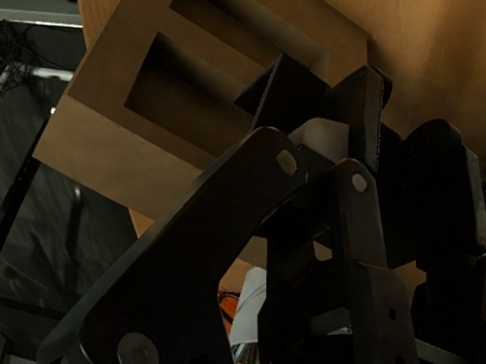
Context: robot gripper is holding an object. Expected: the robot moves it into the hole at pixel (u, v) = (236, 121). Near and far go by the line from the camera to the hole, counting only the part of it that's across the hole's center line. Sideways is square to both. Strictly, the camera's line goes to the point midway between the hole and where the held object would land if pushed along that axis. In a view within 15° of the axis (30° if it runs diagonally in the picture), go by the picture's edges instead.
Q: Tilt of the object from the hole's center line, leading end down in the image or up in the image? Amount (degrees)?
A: up, 3°

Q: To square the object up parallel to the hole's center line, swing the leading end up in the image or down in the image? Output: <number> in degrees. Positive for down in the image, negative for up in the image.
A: 3

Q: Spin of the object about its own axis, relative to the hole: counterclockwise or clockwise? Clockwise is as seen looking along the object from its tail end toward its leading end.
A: clockwise

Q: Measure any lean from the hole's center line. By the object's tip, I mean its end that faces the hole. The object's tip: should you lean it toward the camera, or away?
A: toward

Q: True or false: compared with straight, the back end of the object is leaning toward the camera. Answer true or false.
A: true
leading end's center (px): [307, 190]
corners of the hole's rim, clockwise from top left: [157, 30], [324, 132], [320, 211], [123, 106]
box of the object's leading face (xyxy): [200, 96, 390, 277]
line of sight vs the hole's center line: 48°
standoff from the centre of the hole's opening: 4 mm
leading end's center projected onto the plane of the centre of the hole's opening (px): [300, 195]
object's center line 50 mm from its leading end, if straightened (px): [408, 114]
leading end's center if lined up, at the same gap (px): [243, 114]
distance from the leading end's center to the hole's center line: 35 mm
